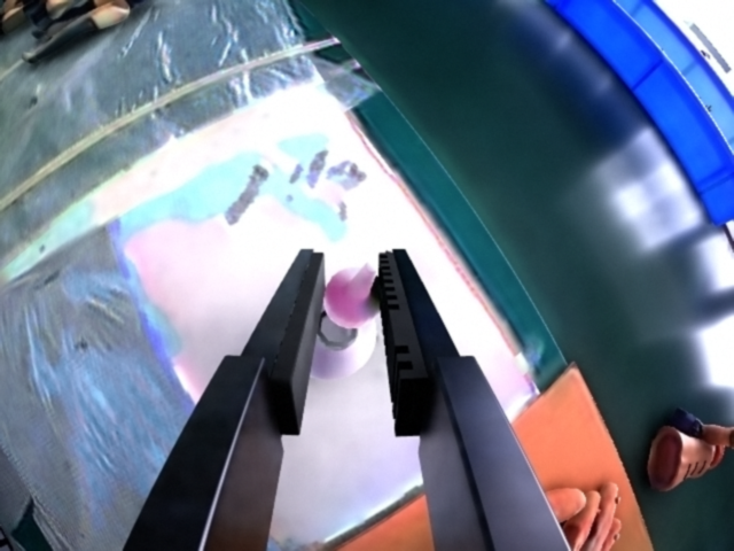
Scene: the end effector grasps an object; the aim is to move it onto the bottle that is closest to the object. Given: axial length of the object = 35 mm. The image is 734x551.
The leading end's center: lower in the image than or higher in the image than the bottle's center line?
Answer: higher
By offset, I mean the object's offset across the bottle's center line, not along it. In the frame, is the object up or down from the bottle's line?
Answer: It's up from the line in the frame.
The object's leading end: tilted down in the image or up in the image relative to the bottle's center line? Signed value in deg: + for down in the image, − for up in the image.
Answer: +1
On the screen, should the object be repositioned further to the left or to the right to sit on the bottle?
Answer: It should be repositioned further to the left.
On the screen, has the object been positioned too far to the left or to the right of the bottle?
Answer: It has been positioned too far to the right.
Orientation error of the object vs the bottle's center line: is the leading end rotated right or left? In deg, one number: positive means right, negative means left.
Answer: 0
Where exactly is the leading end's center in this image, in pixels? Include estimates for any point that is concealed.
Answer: (350, 301)
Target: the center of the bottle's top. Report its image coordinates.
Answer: (336, 326)
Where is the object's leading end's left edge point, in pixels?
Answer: (322, 300)
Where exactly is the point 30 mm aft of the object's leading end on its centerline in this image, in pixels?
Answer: (366, 272)
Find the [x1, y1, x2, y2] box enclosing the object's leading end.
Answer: [323, 274, 378, 329]
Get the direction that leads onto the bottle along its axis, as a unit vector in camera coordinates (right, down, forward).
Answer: [-0.16, 0.27, 0.95]
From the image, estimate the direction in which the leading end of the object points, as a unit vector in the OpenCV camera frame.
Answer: [-0.16, 0.28, 0.95]
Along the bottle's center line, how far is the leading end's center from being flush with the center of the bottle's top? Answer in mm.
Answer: Can't tell exactly when looking along the axis: probably 0 to 8 mm. A side view would help.
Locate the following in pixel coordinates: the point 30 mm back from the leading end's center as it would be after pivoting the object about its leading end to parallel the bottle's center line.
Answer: (367, 274)
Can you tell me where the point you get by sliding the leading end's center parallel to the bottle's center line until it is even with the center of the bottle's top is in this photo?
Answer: (350, 302)
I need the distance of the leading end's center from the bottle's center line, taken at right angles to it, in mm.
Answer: 8.4 mm
